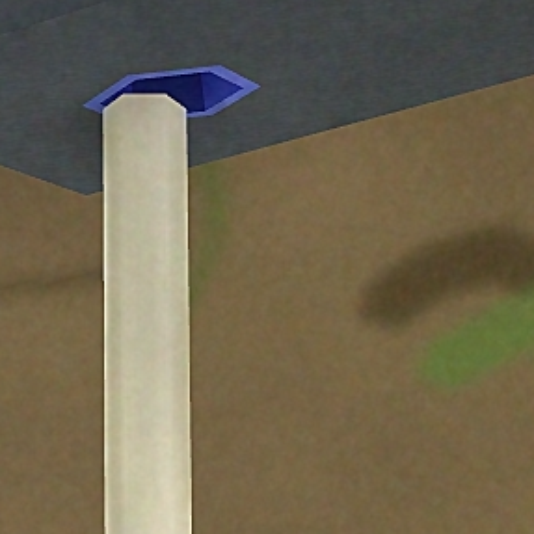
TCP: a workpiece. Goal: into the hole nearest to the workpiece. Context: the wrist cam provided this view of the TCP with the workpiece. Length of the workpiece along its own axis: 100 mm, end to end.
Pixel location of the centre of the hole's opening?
[171, 95]
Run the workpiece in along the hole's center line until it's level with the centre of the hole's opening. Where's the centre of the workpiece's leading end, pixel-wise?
[143, 99]
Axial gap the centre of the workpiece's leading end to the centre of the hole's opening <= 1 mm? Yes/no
yes
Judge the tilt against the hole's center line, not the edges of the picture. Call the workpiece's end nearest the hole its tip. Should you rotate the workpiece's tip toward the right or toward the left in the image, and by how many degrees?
Toward the left, 6°
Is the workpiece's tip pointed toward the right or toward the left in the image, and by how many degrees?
Toward the right, 6°
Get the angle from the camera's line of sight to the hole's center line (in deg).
72°
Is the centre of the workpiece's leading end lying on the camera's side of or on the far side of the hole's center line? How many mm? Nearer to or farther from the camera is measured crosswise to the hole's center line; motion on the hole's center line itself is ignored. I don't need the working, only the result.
far side, 0.1 mm
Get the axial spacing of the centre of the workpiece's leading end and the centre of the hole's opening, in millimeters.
0.6 mm
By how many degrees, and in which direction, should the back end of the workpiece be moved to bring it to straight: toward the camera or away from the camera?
6°, away from the camera
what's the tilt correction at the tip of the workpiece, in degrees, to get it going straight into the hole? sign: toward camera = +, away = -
+6°
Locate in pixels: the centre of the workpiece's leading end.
[144, 109]
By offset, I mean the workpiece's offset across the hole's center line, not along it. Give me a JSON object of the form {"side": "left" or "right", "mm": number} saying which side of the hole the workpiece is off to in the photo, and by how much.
{"side": "left", "mm": 1.6}
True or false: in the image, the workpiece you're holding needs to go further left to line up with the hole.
False
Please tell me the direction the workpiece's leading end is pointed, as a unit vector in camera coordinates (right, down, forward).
[-0.02, -0.98, 0.19]
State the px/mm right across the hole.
17.3
